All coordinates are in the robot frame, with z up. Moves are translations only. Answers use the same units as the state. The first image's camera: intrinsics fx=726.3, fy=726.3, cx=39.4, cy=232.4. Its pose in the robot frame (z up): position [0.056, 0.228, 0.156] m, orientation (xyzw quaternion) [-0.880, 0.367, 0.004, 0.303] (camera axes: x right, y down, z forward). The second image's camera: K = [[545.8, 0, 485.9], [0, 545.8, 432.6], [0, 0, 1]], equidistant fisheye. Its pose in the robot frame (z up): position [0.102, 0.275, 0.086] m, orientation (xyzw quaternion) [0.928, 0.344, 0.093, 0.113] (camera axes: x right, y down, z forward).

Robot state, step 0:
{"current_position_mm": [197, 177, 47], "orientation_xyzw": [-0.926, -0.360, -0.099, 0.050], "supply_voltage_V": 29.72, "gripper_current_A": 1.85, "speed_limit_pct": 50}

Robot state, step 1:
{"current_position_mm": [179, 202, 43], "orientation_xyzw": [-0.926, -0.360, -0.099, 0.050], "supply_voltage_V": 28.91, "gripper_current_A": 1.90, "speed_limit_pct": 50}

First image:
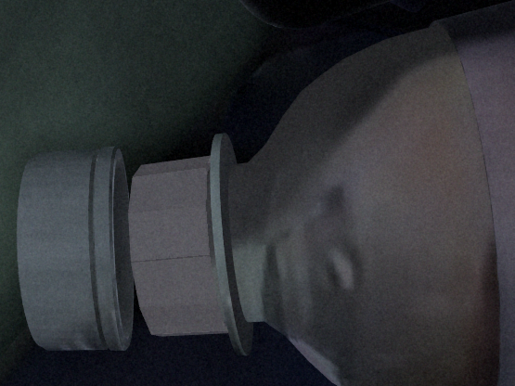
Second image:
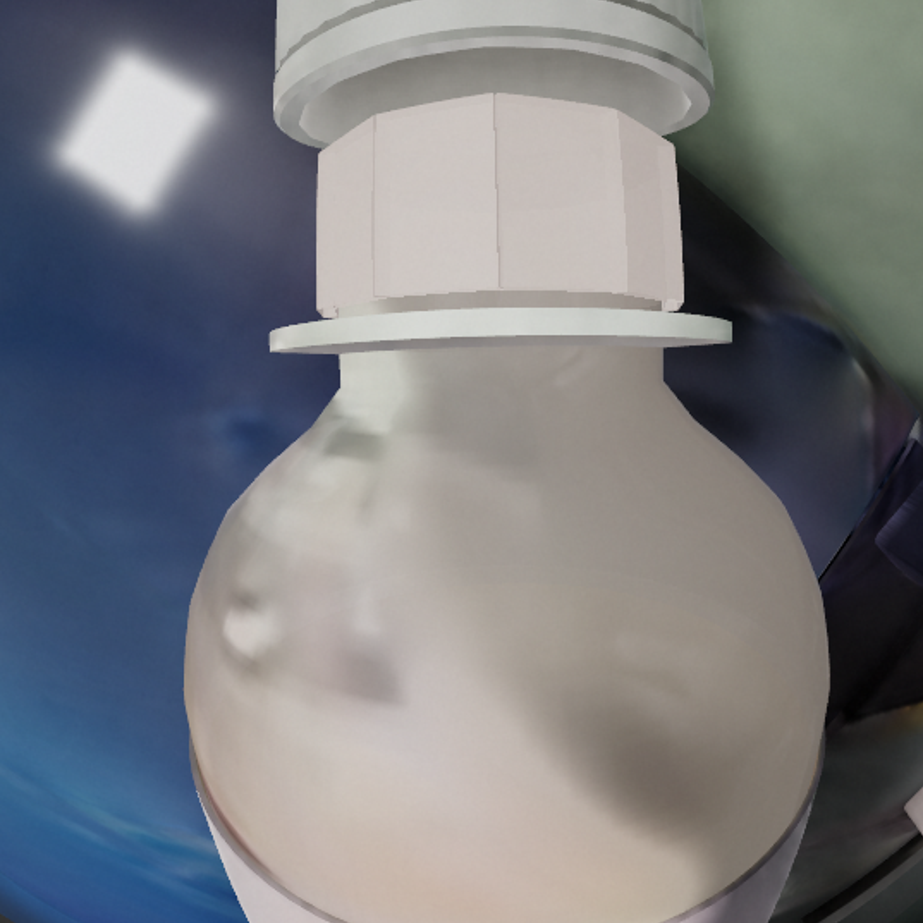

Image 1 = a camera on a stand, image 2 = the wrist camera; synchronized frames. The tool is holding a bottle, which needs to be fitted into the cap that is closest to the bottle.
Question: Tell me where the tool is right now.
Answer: [179, 202, 43]
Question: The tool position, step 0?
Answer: [197, 177, 47]
